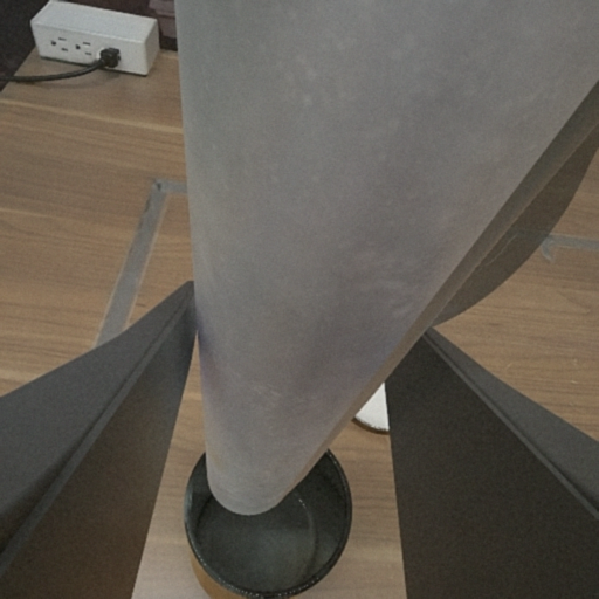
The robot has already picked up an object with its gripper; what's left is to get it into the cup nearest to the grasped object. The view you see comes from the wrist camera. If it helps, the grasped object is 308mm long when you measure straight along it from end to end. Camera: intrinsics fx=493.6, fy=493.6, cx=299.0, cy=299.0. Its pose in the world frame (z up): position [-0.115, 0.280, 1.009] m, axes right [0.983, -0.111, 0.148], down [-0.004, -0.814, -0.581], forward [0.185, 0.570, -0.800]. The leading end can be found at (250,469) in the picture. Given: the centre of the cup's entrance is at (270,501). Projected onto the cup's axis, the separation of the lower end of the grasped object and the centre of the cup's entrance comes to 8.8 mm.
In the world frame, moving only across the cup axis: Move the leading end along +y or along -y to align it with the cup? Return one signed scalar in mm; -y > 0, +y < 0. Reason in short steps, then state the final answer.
Move right ≈ 15.3 mm, along [0.93, -0.36, 0.00]
Move farther from the camera ≈ -10.1 mm, along [0.36, 0.93, 0.00]
y: 15.3 × -0.36 + -10.1 × 0.93 = -14.9 mm
Answer: 14.9
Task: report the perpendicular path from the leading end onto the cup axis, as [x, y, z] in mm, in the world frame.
[10.6, -14.9, 0.0]
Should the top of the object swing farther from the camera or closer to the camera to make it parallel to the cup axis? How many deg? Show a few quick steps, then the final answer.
If it were straight, the object would be seen about 17° from end-on
It's seen about 11° from end-on
Its top leans 17 - 11 = 6° closer to the camera, so its leading end points farther from the camera
Answer: Farther, 6 deg
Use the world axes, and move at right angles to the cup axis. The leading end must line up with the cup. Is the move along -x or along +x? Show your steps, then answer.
Move right ≈ 15.3 mm, along [0.93, -0.36, 0.00]
Move farther from the camera ≈ -10.1 mm, along [0.36, 0.93, 0.00]
x: 15.3 × 0.93 + -10.1 × 0.36 = 10.6 mm
Answer: +x
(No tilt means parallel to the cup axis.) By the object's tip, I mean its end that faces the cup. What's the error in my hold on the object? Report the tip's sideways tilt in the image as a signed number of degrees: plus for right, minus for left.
-2°
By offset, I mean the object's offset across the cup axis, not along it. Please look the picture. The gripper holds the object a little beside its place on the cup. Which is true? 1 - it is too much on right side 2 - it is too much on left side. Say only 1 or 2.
2
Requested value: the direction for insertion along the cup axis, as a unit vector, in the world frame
[0.00, 0.00, -1.00]
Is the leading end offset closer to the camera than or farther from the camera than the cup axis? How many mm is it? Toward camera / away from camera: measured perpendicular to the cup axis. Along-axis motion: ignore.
Farther, 10.1 mm
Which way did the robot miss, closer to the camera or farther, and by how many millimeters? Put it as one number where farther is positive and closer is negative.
+10.1 mm
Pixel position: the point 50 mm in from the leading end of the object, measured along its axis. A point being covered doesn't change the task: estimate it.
(257,447)
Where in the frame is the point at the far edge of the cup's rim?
(290,428)
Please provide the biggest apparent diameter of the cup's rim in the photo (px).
166 px
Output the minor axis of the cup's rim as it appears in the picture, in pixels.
156 px
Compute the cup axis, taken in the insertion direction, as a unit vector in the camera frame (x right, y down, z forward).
[-0.15, 0.58, 0.80]
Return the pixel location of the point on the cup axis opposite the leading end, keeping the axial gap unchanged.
(272,496)
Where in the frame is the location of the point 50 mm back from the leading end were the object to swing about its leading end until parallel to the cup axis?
(257,436)
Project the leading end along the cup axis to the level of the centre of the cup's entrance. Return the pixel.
(249,474)
